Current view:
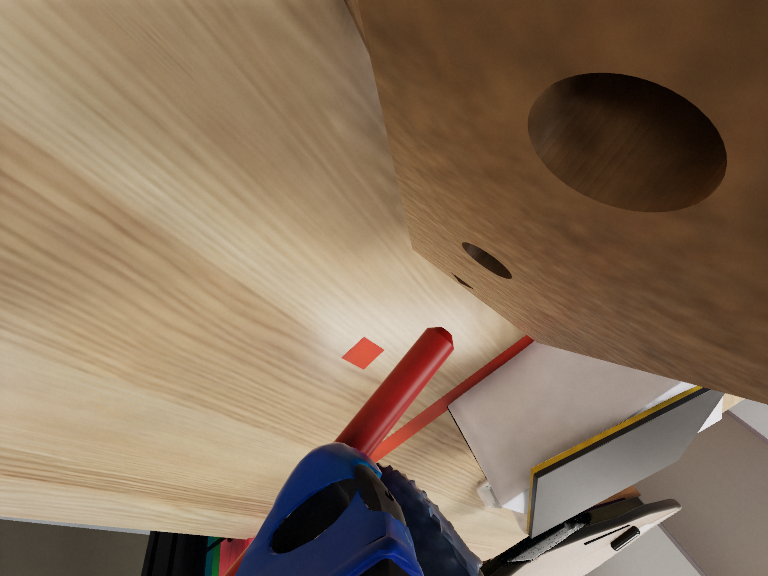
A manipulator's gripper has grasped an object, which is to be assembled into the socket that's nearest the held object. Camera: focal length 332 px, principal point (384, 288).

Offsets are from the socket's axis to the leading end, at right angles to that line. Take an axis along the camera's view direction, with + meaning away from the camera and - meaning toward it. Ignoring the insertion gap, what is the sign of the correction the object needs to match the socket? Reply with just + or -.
-

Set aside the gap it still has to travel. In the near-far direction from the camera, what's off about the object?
It's too far from the camera.

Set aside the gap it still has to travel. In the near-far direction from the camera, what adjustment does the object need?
Move it nearer the camera.

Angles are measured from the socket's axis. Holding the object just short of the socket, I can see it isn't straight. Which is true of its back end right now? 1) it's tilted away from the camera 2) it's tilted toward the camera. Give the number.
2

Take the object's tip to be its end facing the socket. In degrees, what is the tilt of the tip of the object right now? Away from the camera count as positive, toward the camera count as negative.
+14°

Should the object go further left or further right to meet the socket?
left

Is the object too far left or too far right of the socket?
right
